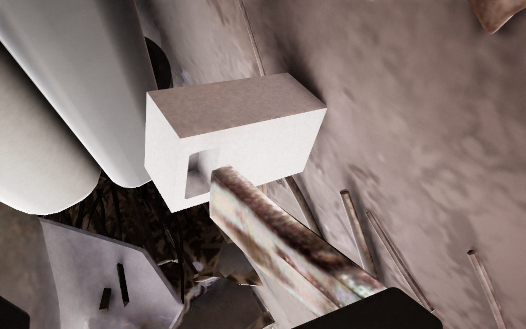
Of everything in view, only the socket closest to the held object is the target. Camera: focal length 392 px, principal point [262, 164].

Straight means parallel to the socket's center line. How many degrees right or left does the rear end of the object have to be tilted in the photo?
11° left.
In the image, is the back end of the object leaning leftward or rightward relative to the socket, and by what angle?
Rightward, 11°
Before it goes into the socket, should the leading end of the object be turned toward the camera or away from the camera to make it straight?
toward
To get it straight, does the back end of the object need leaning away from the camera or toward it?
Away from the camera
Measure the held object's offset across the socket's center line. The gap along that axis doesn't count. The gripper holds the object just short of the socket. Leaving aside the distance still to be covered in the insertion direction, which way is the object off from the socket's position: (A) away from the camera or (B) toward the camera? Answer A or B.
B
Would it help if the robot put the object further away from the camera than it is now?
Yes
